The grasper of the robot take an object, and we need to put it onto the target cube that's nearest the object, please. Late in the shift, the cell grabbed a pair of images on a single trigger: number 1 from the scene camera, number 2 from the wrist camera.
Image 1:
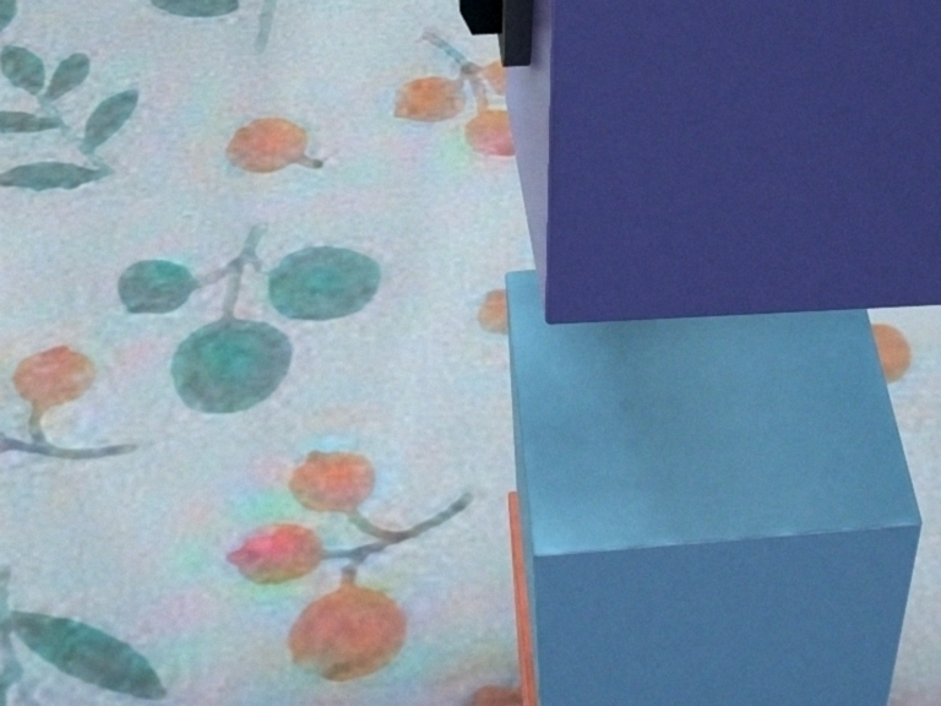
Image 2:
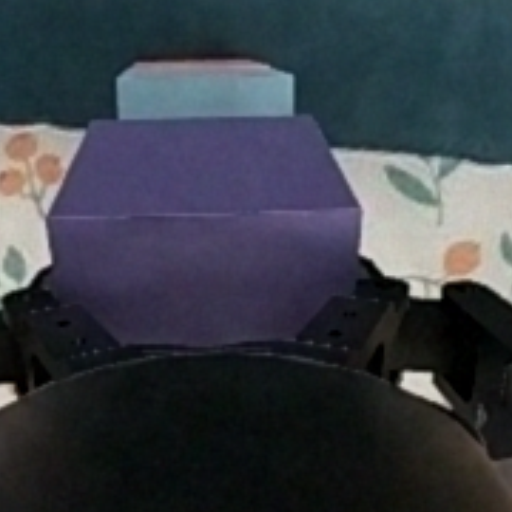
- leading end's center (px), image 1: (723, 196)
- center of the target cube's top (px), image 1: (701, 389)
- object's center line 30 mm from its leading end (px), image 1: (735, 47)
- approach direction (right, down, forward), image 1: [0.05, 0.66, 0.75]
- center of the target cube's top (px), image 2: (207, 164)
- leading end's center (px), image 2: (204, 216)
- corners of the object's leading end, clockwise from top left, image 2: (90, 120), (312, 113), (304, 299), (110, 305)
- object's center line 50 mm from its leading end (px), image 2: (205, 299)
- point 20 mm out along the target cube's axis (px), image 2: (211, 174)
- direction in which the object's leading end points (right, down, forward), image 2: [0.00, -0.38, 0.92]
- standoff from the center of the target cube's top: 40.8 mm
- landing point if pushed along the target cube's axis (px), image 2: (197, 188)
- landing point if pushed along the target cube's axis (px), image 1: (715, 347)
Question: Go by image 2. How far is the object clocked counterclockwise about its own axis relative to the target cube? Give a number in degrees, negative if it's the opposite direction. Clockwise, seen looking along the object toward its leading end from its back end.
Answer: 1
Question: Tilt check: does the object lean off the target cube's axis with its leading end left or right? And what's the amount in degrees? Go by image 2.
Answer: right, 3°
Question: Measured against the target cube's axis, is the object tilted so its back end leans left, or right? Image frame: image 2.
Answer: left
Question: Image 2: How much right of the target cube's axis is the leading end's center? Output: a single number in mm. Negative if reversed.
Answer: -3.9
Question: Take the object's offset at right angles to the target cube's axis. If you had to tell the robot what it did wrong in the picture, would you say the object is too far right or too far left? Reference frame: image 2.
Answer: I'd say it's too far left.
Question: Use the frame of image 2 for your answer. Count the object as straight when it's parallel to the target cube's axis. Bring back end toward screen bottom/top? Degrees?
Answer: Toward screen top, 10°
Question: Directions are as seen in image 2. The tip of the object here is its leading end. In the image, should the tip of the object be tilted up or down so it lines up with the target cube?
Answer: down
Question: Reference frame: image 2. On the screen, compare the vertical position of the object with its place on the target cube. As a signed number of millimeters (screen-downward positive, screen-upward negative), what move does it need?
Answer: -10.0 mm
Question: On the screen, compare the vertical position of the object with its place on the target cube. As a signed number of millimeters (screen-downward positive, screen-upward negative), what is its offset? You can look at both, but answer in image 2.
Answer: +10.0 mm
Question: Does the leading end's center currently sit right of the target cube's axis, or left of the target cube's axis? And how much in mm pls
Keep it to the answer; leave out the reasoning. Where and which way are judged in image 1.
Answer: right, 2.3 mm
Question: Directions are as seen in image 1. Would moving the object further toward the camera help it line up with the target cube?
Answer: Yes
